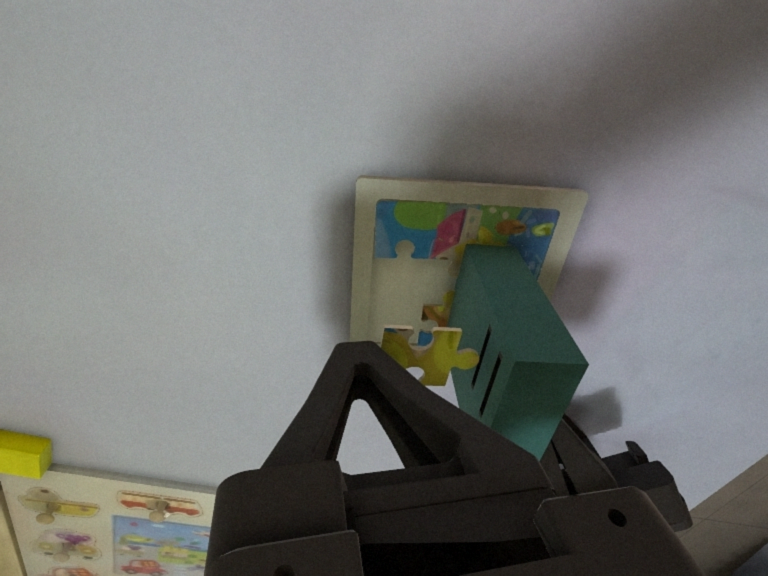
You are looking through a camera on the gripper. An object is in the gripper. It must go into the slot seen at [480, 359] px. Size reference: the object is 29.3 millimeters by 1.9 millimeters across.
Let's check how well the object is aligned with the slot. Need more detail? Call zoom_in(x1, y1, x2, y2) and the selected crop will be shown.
zoom_in(380, 240, 580, 440)
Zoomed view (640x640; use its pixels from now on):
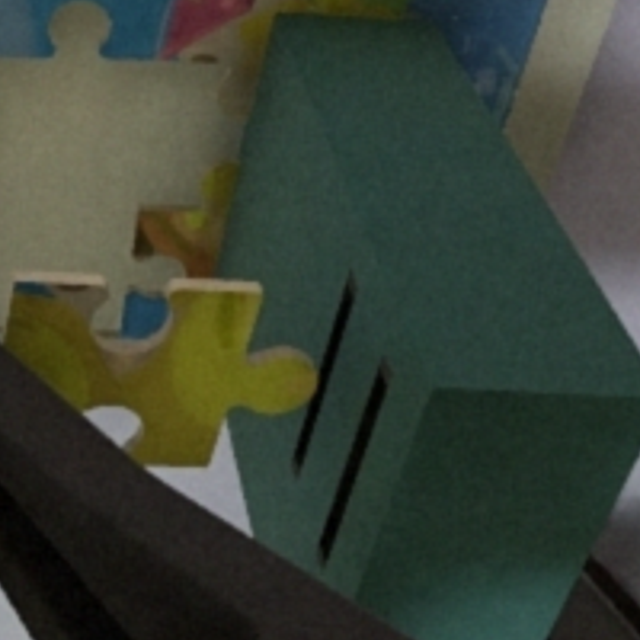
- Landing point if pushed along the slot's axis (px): (344, 383)
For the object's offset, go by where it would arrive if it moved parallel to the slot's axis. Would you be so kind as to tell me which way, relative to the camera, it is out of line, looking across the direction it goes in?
Toward the camera
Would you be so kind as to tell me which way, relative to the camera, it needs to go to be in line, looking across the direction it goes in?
Away from the camera
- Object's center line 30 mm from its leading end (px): (75, 373)
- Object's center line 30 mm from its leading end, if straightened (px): (72, 370)
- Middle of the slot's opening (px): (322, 381)
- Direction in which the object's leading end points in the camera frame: [0.99, 0.06, 0.15]
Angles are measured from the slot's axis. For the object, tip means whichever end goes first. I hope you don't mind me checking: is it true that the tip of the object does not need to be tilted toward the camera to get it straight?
No
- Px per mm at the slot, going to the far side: 2.5
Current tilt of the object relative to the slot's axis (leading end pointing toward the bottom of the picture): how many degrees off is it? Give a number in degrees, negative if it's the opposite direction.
-1
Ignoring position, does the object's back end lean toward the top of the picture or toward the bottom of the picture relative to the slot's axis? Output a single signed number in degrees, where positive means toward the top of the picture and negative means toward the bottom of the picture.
-1
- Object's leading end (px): (314, 381)
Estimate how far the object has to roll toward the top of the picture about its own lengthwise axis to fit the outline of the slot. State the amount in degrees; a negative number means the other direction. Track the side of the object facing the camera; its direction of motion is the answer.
0
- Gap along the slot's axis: 3.8 mm
